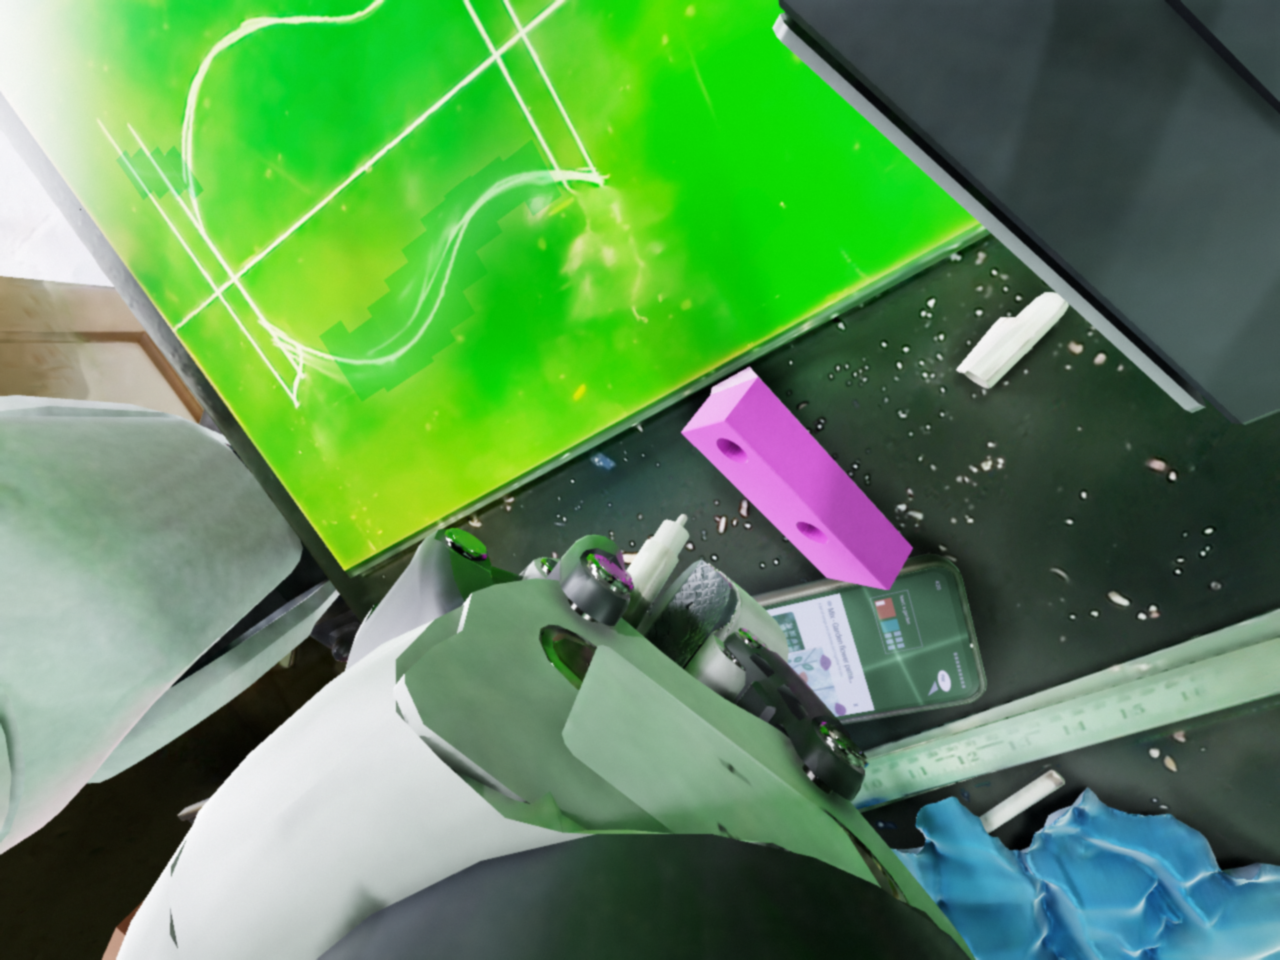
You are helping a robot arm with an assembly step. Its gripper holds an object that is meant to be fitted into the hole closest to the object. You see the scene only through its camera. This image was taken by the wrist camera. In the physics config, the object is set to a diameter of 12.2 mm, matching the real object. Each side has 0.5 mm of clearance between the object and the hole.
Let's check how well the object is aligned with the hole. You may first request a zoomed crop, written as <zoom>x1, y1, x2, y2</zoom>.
<zoom>590, 390, 850, 650</zoom>
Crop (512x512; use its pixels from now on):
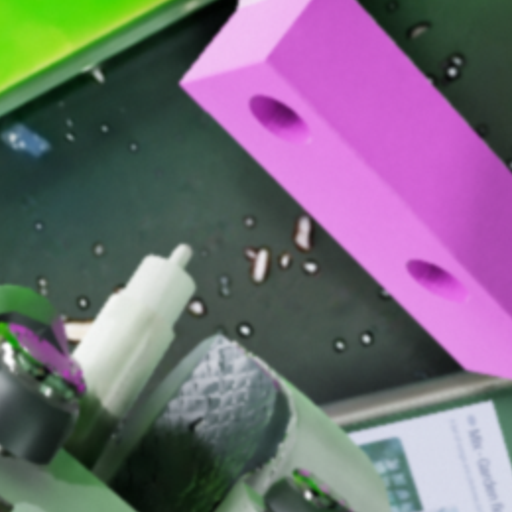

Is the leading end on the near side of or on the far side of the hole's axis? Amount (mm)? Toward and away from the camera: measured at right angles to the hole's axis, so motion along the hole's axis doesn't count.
2 mm to the near side

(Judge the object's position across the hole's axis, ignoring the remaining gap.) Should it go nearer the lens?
No

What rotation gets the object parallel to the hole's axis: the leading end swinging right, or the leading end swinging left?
right

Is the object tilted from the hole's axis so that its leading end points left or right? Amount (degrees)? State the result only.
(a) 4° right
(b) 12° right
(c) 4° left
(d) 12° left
c

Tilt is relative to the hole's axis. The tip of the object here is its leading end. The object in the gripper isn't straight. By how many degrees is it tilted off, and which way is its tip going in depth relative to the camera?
8°, tip away from the camera

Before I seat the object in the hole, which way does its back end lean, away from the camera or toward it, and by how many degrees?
Toward the camera, by 8 degrees.

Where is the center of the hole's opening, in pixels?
(279, 120)

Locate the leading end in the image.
(187, 246)

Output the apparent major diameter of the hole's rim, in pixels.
73

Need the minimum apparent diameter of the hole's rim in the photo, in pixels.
31

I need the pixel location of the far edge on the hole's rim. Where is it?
(270, 132)

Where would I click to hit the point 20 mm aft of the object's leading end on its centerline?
(126, 341)

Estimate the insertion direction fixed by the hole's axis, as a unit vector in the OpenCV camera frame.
[0.60, -0.75, 0.27]

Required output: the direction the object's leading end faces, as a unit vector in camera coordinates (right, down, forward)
[0.53, -0.74, 0.41]

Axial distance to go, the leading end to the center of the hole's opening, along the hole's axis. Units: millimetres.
30 mm

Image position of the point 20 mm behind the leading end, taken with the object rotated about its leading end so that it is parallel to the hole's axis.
(117, 339)
